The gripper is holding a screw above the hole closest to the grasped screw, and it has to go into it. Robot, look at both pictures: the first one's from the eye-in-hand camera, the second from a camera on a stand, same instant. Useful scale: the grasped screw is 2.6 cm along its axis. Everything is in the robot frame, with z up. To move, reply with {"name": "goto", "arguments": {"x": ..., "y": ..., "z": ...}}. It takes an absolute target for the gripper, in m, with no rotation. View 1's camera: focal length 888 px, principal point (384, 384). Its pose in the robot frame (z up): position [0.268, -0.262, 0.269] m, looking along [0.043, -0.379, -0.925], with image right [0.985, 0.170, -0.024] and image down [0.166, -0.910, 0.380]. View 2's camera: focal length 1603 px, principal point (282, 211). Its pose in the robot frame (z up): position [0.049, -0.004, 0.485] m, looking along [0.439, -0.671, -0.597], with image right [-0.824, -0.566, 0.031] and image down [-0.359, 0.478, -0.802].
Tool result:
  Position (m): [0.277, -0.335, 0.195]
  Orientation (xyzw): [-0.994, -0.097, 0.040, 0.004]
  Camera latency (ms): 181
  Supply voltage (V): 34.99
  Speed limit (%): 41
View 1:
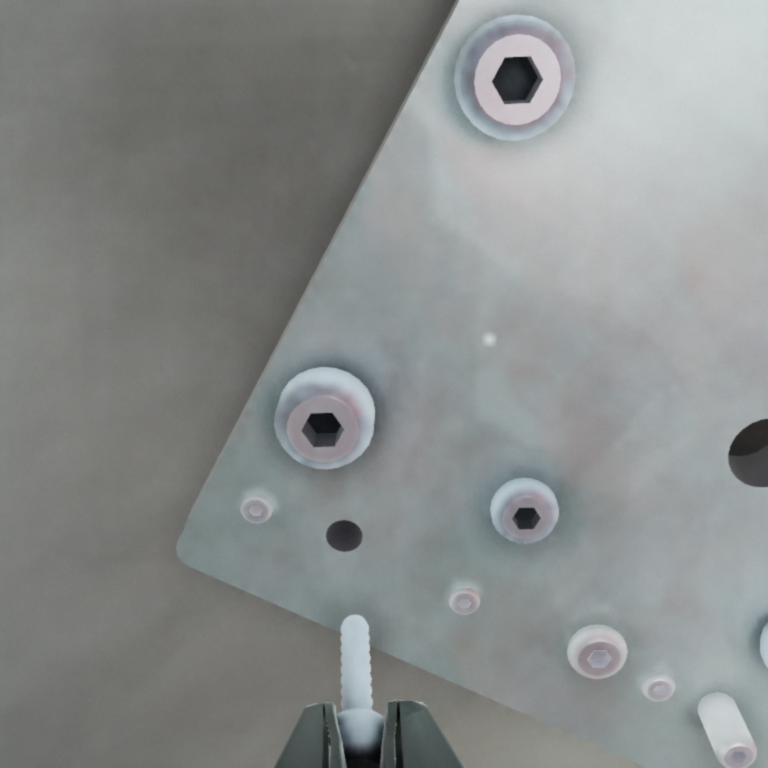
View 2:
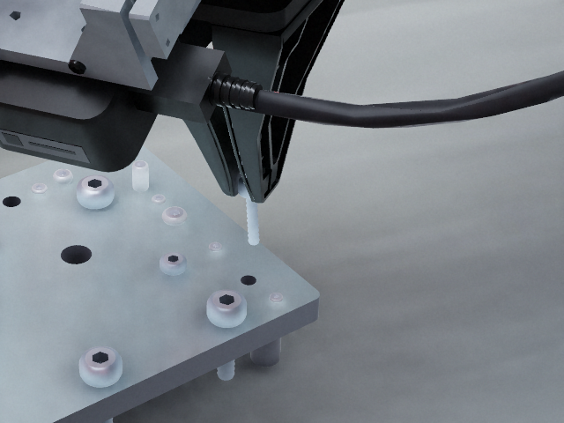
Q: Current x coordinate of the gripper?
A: 0.277 m

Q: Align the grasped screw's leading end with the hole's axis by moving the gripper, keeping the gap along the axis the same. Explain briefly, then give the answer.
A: Now at [0.277, -0.335, 0.195]
Move by [-0.003, 0.007, 0.000]
x: 0.277 - 0.003 = 0.274
y: -0.335 + 0.007 = -0.328
z: 0.195 + 0.000 = 0.195
=> {"name": "goto", "arguments": {"x": 0.274, "y": -0.328, "z": 0.195}}
